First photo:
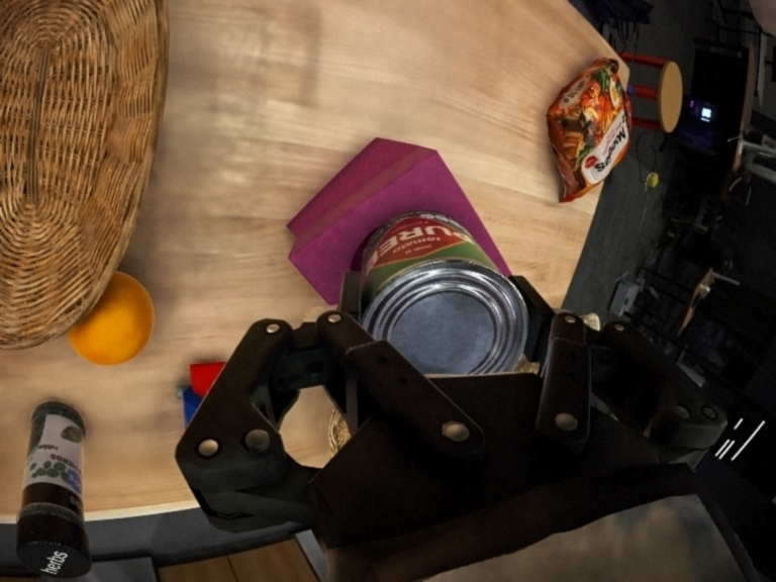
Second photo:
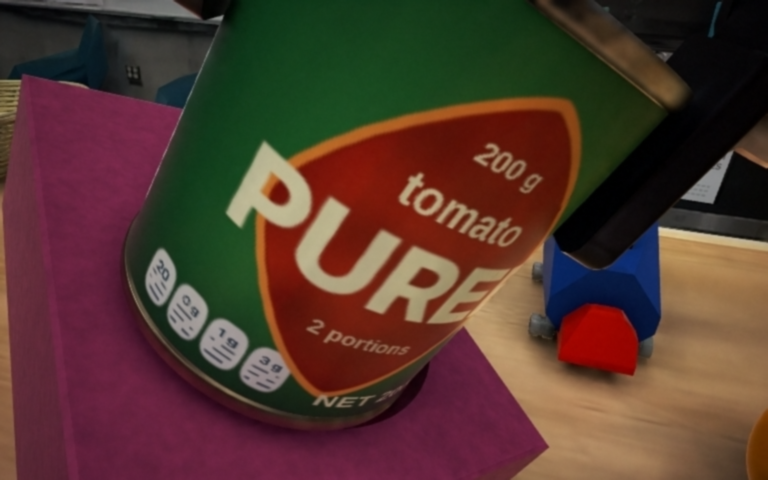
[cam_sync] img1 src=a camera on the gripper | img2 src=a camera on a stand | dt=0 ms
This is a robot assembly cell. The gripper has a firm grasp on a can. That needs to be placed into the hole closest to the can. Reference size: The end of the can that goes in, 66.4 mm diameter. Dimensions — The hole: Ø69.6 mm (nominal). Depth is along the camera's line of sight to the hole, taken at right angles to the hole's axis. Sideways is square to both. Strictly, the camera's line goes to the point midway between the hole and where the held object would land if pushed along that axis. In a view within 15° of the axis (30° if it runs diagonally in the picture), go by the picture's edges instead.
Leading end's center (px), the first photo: (420, 268)
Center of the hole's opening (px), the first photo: (411, 276)
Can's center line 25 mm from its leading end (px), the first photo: (427, 287)
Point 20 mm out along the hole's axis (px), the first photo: (418, 291)
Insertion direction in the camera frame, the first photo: [-0.11, -0.41, 0.90]
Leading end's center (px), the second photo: (283, 291)
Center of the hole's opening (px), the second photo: (302, 292)
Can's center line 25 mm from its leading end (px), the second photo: (340, 207)
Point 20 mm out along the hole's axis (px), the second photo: (340, 228)
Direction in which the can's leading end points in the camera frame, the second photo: [-0.53, 0.71, 0.46]
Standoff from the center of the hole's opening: 2.7 mm
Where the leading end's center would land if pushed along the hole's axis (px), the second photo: (279, 299)
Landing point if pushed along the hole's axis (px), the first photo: (420, 267)
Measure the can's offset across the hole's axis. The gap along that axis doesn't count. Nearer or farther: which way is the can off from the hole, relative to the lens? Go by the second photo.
Nearer
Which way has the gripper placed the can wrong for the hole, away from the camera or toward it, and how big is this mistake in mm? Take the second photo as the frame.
Toward the camera, 6.2 mm.
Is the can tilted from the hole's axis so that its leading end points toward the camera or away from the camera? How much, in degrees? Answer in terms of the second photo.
1 degree toward
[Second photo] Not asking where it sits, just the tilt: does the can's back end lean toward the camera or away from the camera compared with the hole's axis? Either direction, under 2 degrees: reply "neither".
neither
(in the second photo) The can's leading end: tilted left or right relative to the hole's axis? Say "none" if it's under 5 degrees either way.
none
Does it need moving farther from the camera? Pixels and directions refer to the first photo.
Yes.
